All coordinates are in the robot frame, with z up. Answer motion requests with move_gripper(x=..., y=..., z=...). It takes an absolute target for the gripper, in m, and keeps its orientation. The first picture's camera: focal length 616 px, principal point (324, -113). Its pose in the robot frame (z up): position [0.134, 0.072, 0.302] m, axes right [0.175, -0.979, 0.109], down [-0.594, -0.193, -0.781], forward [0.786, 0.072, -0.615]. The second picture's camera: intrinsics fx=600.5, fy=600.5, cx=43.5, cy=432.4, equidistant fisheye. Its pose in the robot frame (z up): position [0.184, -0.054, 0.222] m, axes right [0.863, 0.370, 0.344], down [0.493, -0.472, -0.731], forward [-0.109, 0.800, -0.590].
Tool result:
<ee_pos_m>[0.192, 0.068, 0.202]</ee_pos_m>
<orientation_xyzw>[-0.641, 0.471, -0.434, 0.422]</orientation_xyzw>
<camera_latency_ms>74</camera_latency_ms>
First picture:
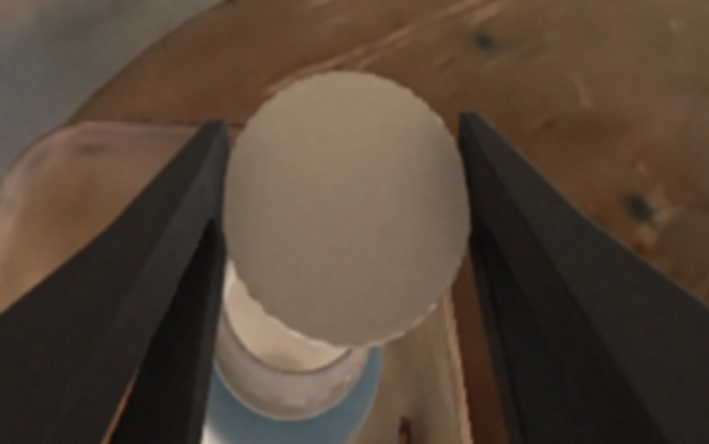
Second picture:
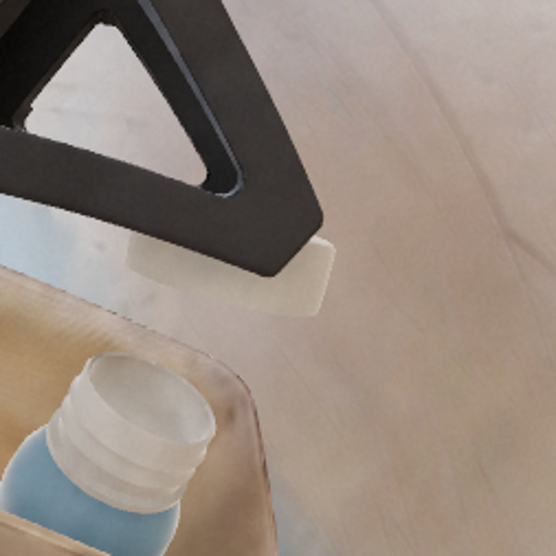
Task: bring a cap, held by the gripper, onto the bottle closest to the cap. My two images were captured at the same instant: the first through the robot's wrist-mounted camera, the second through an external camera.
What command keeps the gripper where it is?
move_gripper(x=0.192, y=0.068, z=0.202)
